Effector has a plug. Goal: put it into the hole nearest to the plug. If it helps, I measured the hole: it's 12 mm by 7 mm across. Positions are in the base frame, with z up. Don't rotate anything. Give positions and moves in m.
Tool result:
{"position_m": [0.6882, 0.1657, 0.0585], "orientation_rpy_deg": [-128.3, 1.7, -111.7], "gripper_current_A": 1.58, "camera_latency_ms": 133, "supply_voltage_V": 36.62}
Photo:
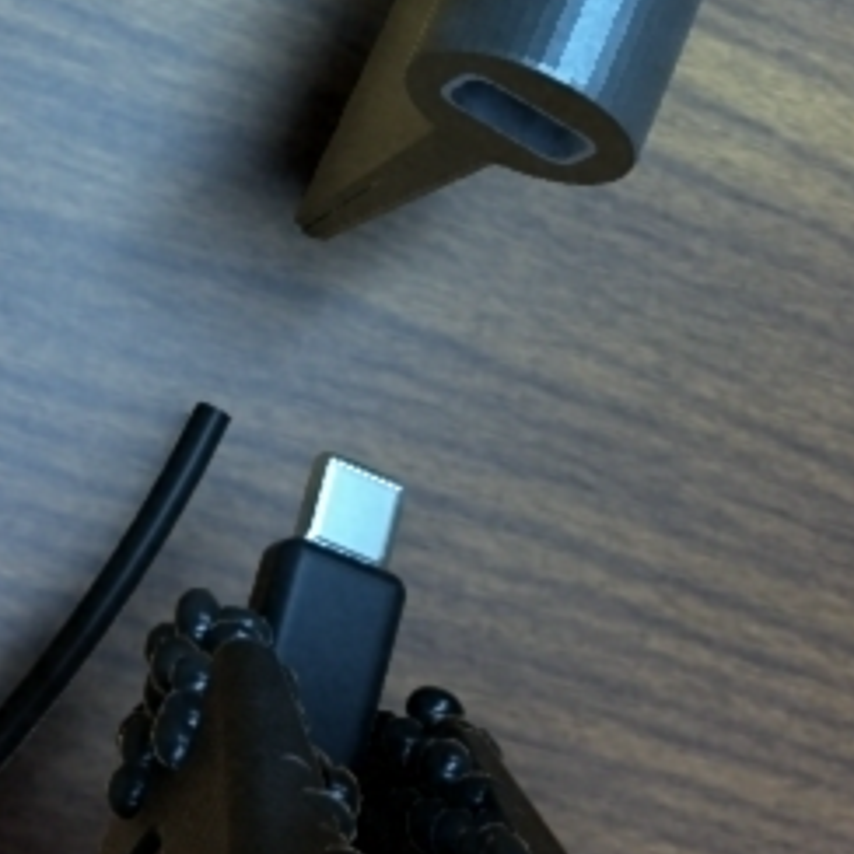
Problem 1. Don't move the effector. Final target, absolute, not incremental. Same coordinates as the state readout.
[0.6882, 0.1657, 0.0585]
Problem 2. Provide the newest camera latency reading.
133 ms
